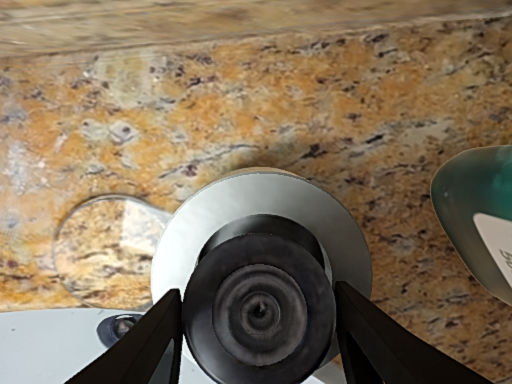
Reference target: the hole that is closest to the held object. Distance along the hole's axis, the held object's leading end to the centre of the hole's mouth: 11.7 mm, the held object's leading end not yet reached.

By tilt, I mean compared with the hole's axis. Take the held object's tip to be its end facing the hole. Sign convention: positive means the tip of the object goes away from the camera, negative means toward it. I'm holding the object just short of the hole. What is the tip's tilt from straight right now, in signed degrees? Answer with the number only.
22
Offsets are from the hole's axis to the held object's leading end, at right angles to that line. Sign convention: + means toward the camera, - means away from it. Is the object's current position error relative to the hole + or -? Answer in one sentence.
The error is -.
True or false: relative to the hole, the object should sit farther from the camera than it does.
False
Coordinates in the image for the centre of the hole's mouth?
(262, 282)
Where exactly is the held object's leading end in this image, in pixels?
(258, 308)
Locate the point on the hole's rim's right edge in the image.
(332, 275)
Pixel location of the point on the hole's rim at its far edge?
(269, 347)
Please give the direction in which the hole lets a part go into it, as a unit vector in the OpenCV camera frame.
[-0.03, -0.12, 0.99]
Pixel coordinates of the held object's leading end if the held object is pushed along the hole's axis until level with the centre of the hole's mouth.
(257, 293)
